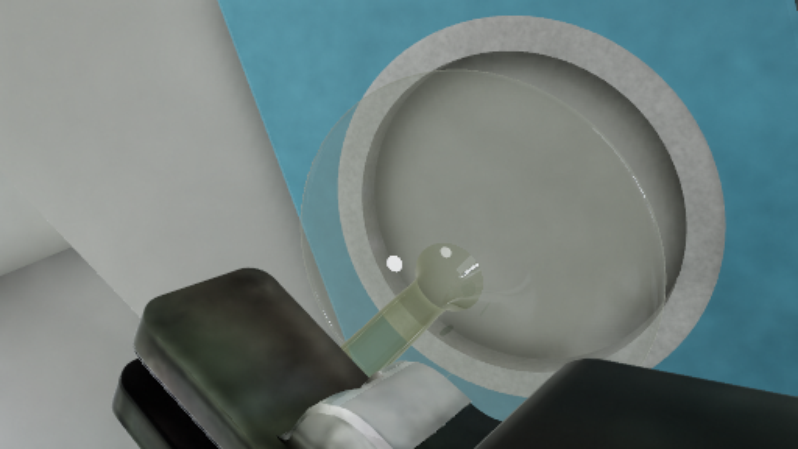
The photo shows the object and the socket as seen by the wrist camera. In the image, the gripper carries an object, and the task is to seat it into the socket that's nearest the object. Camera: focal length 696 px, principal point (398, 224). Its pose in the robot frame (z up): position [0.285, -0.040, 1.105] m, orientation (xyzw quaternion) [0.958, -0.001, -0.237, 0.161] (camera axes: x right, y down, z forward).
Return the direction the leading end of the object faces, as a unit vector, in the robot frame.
[0.00, -0.01, -1.00]
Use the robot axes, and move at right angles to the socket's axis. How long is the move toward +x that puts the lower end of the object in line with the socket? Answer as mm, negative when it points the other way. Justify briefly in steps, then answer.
Move to the right ≈ -1.1 mm, along [1.00, -0.09, 0.00]
Move toward the bottom of the picture ≈ 1.2 mm, along [-0.09, -1.00, 0.00]
x: -1.1 × 1.0 + 1.2 × -0.09 = -1.2 mm
So: -1.2
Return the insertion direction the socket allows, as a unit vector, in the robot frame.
[0.00, 0.00, -1.00]
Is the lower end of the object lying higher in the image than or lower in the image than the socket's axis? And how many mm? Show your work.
Leading end at (464, 262), socket at (507, 222)
Gap along the axis ≈ 32.2 mm
Pushed straight in, it lands at (511, 218)
Its miss has a component of 4.4 px toward the top of the picture
Scale that way ≈ 3.67 px/mm
Offset = 4.4 / 3.67 = 1.2 mm
So: higher, 1.2 mm
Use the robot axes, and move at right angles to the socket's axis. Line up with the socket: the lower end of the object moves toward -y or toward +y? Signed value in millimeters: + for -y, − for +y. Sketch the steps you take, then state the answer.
Move to the right ≈ -1.1 mm, along [1.00, -0.09, 0.00]
Move toward the bottom of the picture ≈ 1.2 mm, along [-0.09, -1.00, 0.00]
y: -1.1 × -0.09 + 1.2 × -1.0 = -1.1 mm
So: +1.1
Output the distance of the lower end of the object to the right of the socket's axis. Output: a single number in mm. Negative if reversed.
+1.1
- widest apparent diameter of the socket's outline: 339 px
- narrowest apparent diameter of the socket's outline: 305 px
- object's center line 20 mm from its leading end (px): (425, 299)
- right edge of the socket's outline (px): (684, 251)
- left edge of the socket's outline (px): (361, 198)
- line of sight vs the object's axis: 31°
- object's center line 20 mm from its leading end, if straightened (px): (425, 299)
